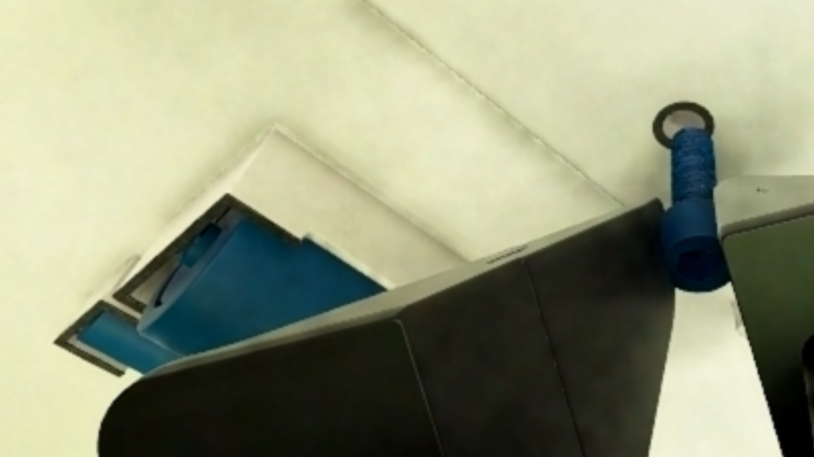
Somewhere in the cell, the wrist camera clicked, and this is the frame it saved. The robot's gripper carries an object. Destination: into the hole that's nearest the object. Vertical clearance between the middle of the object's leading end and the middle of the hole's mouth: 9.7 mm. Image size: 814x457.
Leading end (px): [692, 143]
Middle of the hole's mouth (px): [683, 127]
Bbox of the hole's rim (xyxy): [662, 109, 704, 144]
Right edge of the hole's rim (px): [704, 125]
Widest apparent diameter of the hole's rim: 42 px
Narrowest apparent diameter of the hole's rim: 34 px
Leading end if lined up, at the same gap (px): [686, 159]
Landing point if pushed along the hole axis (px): [689, 111]
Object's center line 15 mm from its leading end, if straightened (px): [697, 200]
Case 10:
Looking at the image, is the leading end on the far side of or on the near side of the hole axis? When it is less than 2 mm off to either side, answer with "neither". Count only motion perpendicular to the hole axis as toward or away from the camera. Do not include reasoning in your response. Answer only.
Near side
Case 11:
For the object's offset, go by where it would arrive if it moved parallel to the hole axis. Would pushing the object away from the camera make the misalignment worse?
No
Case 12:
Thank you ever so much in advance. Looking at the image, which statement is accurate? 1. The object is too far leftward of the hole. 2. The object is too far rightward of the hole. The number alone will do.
2
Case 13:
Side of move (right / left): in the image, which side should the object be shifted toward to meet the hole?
Left
